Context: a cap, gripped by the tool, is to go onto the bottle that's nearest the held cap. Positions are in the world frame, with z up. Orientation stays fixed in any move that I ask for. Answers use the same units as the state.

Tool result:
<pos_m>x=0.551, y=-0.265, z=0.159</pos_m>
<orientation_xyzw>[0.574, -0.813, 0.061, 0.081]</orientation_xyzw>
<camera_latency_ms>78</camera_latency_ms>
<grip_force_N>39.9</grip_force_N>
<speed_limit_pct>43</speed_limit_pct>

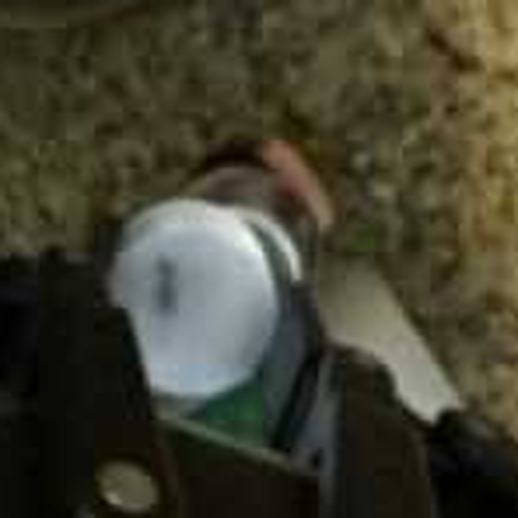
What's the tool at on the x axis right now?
0.551
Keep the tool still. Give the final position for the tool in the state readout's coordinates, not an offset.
x=0.551, y=-0.265, z=0.159
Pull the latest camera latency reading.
78 ms
